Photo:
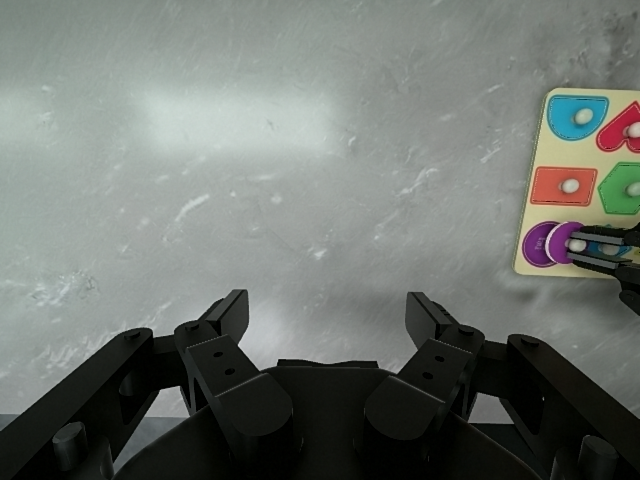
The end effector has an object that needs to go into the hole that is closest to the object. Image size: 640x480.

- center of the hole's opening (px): x=546, y=244
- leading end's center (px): x=566, y=242
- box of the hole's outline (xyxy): [524, 224, 568, 265]
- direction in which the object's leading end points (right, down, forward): [-0.05, -0.20, 0.98]
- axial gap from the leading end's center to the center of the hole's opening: 10.1 mm
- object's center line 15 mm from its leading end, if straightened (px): x=580, y=245
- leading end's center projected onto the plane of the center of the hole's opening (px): x=557, y=240
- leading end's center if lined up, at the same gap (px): x=554, y=246
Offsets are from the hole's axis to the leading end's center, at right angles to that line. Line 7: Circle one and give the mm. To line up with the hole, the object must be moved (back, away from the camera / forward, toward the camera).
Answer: Forward, toward the camera, 8.8 mm
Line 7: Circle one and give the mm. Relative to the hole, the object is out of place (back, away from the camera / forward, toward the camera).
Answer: Back, away from the camera, 8.8 mm
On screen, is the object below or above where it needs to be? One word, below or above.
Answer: above
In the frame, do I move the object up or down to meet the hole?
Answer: down
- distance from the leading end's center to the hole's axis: 11.0 mm
